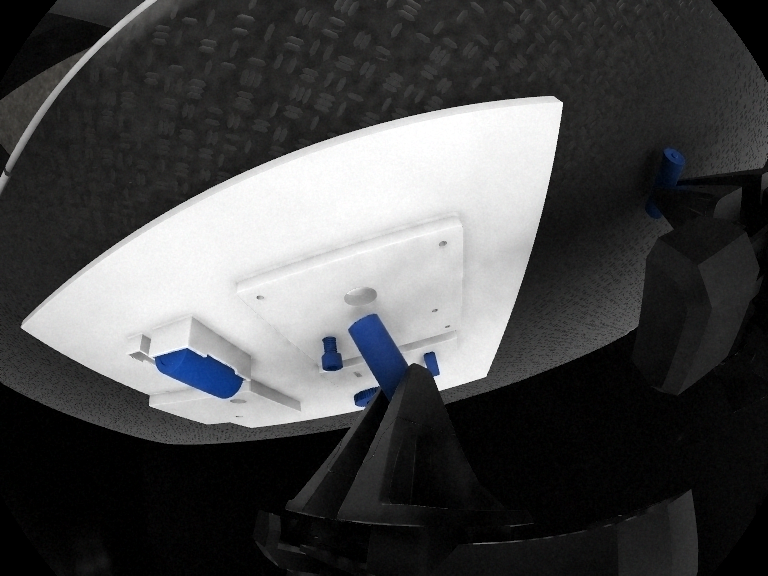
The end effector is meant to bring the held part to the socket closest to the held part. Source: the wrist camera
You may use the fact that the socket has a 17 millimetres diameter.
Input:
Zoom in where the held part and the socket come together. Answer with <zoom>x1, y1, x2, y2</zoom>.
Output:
<zoom>260, 240, 450, 430</zoom>
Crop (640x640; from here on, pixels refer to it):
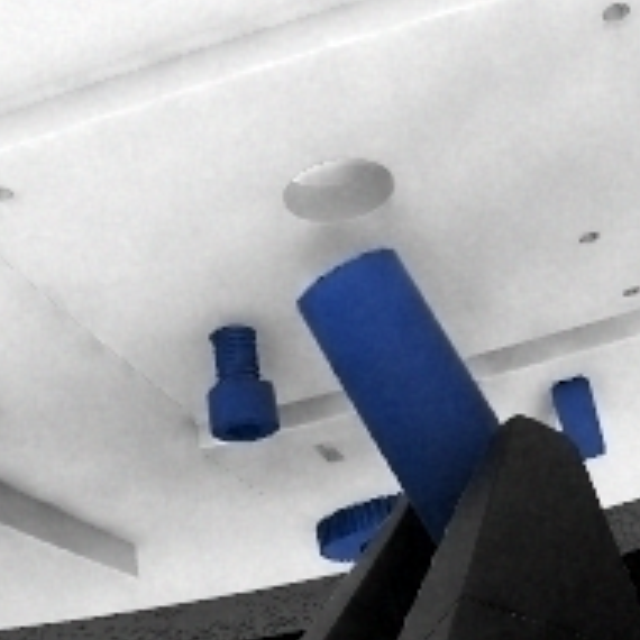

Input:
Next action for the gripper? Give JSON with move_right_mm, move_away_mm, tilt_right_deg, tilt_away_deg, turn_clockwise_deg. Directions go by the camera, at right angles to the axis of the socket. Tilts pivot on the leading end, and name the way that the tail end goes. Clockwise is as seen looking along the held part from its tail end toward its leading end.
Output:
{"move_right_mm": 1.3, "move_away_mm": 5.9, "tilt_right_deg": -19, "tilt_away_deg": -14, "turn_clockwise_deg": 0}
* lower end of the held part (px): (345, 276)
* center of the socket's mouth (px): (339, 193)
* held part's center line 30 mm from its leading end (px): (455, 462)
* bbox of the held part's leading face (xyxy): [294, 245, 394, 306]
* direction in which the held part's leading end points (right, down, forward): [-0.51, -0.81, 0.29]
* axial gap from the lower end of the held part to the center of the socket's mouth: 0.018 m
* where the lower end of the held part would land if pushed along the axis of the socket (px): (326, 173)
